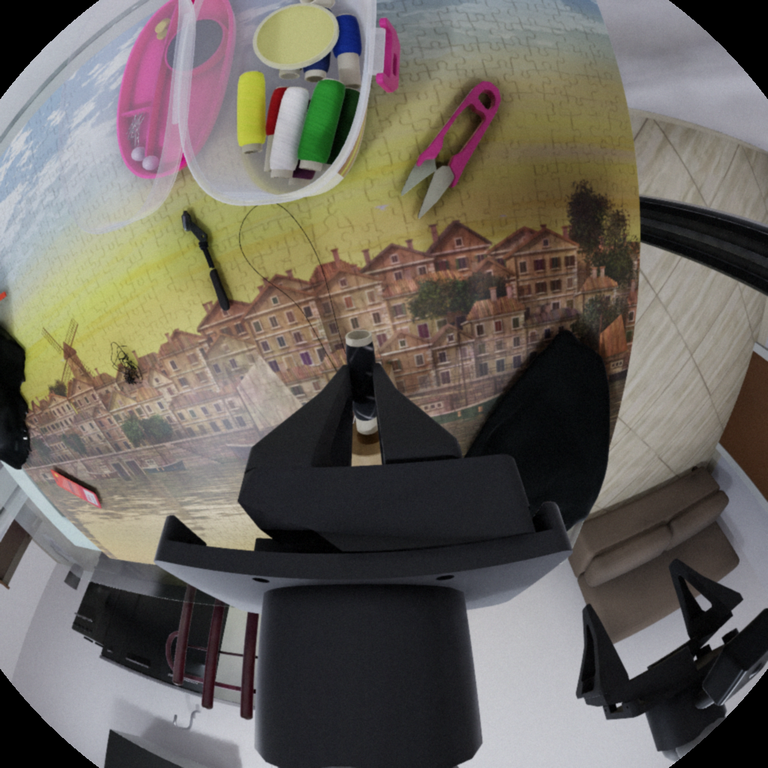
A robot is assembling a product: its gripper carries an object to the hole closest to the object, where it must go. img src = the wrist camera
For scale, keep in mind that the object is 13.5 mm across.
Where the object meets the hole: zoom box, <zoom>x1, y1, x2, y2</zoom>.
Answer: <zoom>290, 320, 430, 460</zoom>
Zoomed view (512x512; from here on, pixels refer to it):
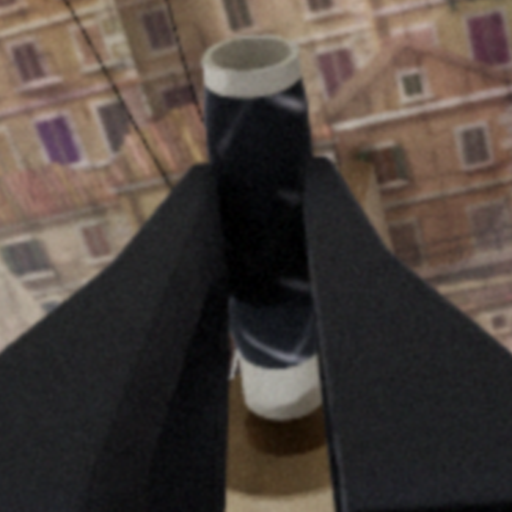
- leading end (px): [285, 393]
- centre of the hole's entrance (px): [296, 418]
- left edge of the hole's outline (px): [244, 434]
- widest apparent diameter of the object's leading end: 81 px
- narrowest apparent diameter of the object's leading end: 51 px
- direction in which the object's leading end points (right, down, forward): [0.05, 0.85, 0.53]
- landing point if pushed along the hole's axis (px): [290, 410]
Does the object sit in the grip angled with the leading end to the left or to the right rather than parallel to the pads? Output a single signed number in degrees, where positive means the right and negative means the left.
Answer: 0
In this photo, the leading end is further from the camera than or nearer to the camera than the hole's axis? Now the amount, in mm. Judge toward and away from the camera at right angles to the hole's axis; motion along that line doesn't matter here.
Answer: further, 2.0 mm
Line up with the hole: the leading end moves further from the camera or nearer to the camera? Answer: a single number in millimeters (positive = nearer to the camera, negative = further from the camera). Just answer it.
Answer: 2.0
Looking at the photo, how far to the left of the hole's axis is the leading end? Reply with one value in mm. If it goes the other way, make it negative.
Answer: 0.5
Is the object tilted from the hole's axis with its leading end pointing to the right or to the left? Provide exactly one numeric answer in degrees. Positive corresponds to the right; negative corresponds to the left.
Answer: -9
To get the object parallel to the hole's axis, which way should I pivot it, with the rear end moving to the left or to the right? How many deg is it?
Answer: left, 9 degrees
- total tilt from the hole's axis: 9 degrees
